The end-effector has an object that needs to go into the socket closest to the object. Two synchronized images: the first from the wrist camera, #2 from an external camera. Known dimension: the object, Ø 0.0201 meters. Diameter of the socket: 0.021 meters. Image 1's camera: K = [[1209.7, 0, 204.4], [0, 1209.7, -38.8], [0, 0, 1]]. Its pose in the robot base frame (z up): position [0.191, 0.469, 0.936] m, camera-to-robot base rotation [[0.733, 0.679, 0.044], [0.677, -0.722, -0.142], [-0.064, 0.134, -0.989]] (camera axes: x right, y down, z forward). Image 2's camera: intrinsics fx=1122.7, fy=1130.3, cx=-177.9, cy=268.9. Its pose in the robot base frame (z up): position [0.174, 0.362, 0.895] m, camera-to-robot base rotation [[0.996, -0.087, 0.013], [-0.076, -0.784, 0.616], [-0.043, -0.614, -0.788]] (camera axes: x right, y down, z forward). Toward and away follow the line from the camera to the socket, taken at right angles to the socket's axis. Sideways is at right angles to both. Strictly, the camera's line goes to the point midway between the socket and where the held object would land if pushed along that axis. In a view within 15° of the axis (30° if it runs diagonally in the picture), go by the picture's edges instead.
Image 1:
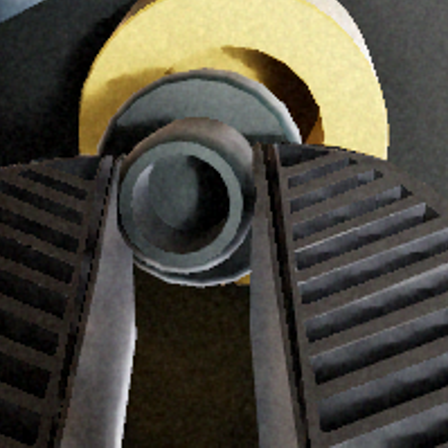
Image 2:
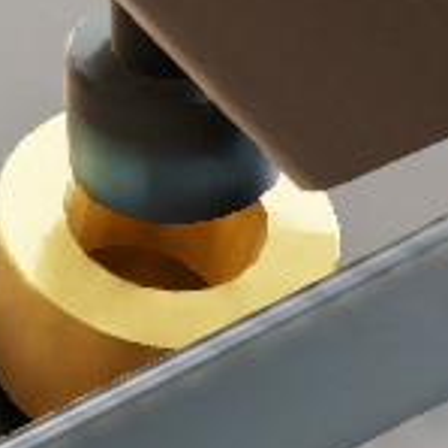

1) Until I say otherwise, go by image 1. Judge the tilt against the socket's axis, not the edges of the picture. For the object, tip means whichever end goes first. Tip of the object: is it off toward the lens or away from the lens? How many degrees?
Away from the lens, 11°

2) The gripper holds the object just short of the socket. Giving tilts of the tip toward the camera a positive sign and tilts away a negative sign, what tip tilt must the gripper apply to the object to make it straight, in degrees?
+11°

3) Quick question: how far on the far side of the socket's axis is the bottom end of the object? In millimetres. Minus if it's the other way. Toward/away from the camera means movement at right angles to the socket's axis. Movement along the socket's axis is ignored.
0.5

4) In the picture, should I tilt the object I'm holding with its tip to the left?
Yes

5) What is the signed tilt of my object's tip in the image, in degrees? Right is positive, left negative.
3°

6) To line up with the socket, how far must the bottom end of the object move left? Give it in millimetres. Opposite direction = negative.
-1.9
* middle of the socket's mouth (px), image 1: (230, 137)
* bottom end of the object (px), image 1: (208, 163)
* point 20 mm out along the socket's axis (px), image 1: (221, 194)
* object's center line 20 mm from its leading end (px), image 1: (192, 187)
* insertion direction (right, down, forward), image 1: [0.06, -0.13, 0.99]
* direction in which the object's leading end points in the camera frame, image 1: [0.07, 0.06, 1.00]
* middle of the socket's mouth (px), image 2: (164, 211)
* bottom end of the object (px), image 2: (174, 159)
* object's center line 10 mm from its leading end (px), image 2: (176, 76)
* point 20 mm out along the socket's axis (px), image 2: (207, 67)
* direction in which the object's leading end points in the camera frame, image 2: [0.19, 0.70, 0.69]
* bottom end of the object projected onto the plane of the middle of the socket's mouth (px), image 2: (155, 223)
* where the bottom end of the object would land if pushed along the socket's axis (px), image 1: (213, 138)

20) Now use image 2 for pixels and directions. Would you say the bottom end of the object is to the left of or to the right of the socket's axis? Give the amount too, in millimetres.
left, 0.5 mm

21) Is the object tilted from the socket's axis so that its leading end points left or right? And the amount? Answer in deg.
right, 11°
